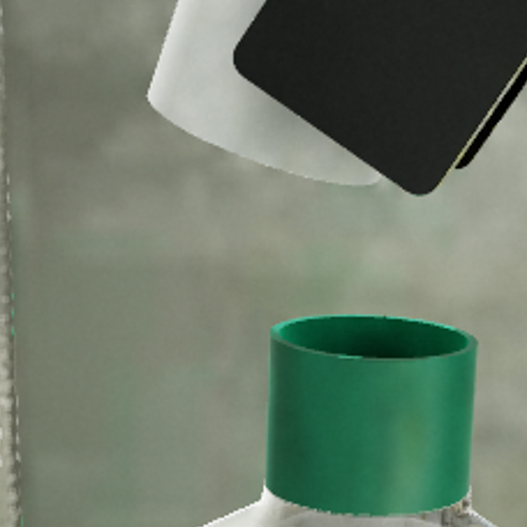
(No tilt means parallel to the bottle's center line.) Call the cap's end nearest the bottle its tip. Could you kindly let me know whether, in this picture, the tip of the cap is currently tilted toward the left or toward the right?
The tip is tilted toward the left.

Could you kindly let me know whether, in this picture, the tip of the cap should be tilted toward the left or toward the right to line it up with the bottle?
The tip should be tilted toward the right.

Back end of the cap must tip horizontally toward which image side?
Left

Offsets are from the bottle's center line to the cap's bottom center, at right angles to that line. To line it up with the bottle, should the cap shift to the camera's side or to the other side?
the camera's side

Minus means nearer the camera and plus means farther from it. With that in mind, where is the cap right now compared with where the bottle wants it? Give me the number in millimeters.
+8.9 mm

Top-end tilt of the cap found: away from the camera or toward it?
The top end is tilted 5° toward the camera.

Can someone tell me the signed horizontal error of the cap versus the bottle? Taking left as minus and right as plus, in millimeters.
-11.1 mm

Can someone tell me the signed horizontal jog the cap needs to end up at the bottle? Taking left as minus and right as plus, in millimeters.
+11.1 mm
